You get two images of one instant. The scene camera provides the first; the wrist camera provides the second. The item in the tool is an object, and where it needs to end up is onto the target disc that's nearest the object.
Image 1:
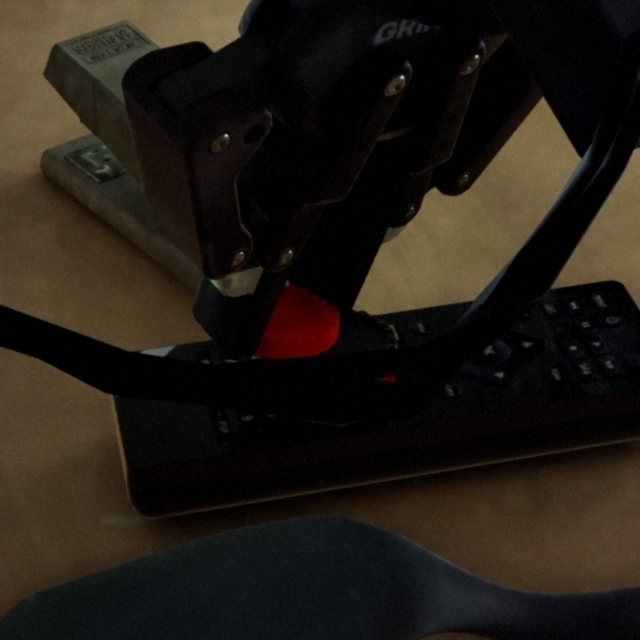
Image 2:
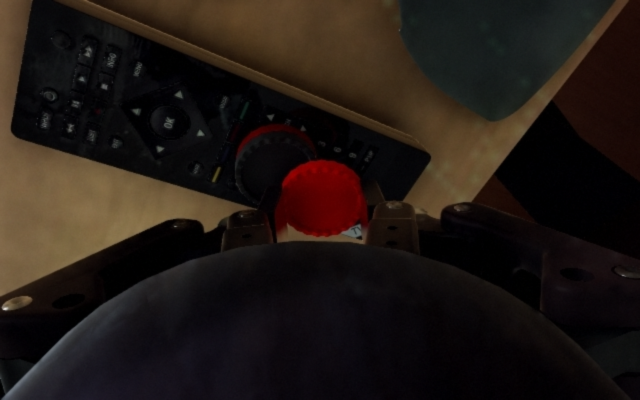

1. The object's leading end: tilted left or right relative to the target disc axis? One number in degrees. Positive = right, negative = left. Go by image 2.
8.2
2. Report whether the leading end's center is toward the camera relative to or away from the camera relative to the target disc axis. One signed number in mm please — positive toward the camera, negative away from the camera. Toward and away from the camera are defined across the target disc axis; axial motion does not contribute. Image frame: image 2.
-8.6
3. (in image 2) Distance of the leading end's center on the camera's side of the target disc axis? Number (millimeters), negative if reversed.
-8.6
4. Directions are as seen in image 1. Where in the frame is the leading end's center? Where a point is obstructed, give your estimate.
[278, 331]
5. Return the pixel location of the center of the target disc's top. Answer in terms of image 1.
[338, 340]
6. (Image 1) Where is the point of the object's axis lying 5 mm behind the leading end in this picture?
[279, 315]
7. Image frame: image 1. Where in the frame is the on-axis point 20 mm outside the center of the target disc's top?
[337, 281]
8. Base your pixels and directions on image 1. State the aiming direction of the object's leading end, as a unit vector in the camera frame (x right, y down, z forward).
[-0.07, 0.87, 0.49]
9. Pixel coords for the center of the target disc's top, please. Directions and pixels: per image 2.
[277, 175]
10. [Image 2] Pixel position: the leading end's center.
[322, 195]
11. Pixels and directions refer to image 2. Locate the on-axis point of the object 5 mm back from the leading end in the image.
[322, 202]
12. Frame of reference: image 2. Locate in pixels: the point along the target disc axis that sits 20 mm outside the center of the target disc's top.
[282, 204]
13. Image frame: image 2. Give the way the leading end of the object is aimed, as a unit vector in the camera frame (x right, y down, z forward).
[-0.02, -0.59, 0.81]
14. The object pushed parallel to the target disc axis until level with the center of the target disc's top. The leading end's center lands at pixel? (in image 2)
[318, 184]
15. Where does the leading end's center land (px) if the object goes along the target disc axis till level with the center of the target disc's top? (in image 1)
[280, 353]
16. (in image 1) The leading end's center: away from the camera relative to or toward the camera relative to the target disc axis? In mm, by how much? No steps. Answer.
toward, 5.2 mm
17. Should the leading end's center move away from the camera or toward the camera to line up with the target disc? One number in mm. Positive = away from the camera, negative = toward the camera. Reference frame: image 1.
5.2
